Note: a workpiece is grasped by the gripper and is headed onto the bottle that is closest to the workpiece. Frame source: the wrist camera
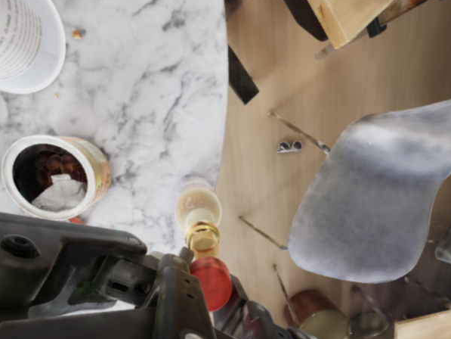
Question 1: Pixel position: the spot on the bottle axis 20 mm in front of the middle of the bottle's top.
x=207, y=263

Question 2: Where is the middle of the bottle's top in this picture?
x=205, y=249

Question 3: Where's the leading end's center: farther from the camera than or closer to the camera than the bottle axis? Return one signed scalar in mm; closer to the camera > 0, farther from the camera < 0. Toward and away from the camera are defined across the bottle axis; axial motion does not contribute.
-1

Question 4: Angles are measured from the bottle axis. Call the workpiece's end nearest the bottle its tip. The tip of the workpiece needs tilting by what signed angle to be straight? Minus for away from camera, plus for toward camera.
+7°

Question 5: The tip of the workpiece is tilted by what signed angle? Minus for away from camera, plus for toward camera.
-7°

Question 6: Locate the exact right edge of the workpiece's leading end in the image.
x=230, y=274

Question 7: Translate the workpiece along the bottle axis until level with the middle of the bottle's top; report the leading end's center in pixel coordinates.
x=203, y=250

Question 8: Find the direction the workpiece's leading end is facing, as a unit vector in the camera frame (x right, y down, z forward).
[-0.04, -0.21, 0.98]

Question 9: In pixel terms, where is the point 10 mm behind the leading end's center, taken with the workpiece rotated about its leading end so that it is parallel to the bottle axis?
x=209, y=288

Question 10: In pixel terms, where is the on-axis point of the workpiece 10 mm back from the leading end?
x=207, y=286

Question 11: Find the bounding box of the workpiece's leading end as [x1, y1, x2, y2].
[185, 256, 229, 298]

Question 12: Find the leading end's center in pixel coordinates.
x=207, y=277

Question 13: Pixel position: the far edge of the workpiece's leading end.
x=210, y=298

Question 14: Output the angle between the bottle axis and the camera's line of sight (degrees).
25

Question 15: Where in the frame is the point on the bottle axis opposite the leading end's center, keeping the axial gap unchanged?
x=210, y=275
